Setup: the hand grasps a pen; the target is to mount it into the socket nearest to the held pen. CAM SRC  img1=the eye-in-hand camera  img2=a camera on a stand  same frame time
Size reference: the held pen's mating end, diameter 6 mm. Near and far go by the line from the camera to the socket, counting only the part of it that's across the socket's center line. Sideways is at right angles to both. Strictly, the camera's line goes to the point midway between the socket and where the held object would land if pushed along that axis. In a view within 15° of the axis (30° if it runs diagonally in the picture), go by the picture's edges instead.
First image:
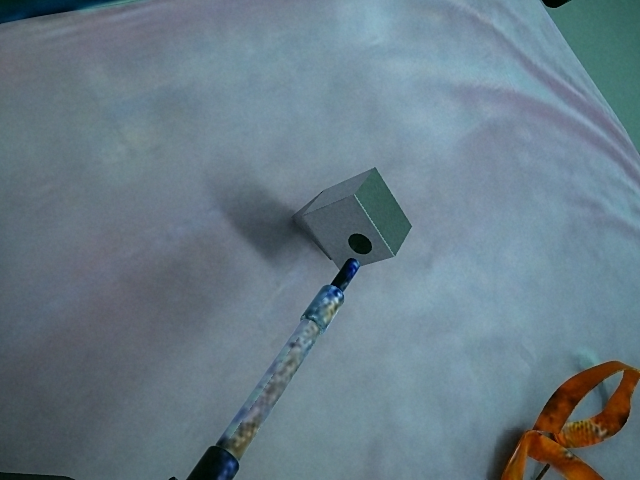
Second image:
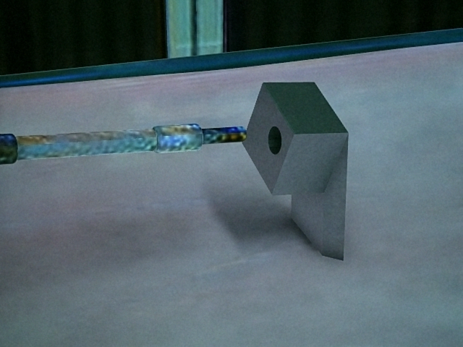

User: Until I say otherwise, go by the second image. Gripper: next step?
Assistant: Move the pen 2.8 mm toward the bottom of the picture and 2.7 mm away from the viewer. Then push it straight in.
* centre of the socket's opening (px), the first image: (359, 244)
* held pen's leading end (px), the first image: (354, 262)
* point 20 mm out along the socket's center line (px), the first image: (341, 272)
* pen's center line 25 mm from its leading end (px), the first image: (326, 303)
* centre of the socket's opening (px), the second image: (274, 140)
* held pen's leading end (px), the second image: (244, 134)
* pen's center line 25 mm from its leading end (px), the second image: (184, 137)
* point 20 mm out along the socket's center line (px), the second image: (228, 141)
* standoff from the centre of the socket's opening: 14.6 mm
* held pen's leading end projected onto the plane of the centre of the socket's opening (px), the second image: (277, 133)
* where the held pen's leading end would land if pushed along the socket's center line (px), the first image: (367, 242)
